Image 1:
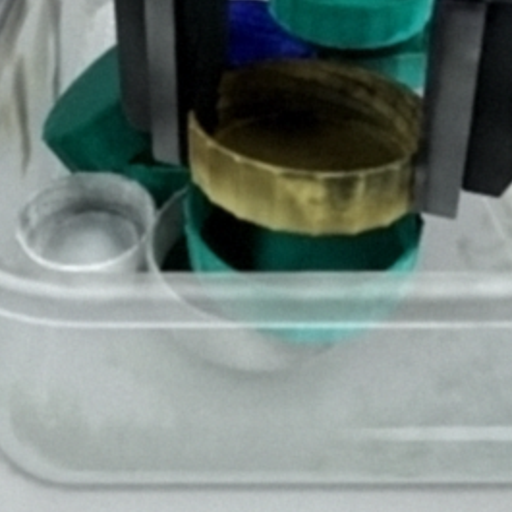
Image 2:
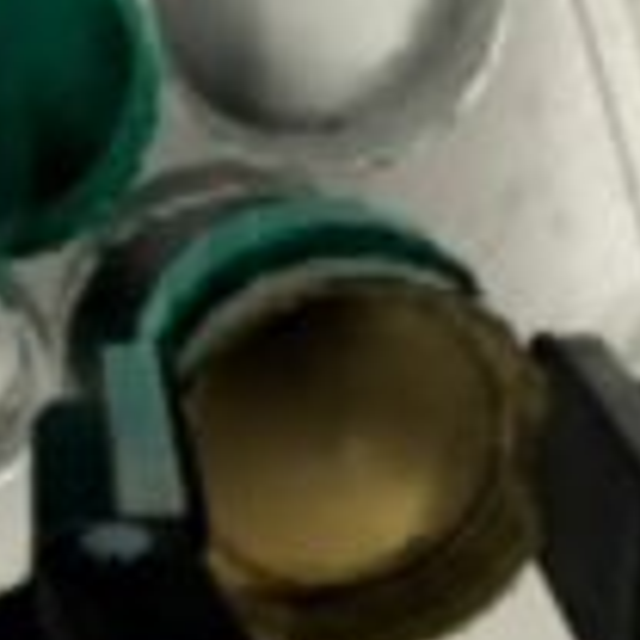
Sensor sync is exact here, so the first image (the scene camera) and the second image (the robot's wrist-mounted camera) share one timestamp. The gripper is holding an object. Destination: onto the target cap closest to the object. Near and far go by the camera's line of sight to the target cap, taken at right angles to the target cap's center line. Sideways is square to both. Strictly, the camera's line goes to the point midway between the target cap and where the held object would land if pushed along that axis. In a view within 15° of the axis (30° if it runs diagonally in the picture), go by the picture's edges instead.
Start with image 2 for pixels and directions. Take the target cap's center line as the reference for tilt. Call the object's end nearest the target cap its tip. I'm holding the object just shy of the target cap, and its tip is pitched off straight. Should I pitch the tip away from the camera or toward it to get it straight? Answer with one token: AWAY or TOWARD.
TOWARD
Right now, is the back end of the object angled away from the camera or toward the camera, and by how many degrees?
Toward the camera, 7 degrees
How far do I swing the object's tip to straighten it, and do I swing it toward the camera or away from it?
7°, toward the camera
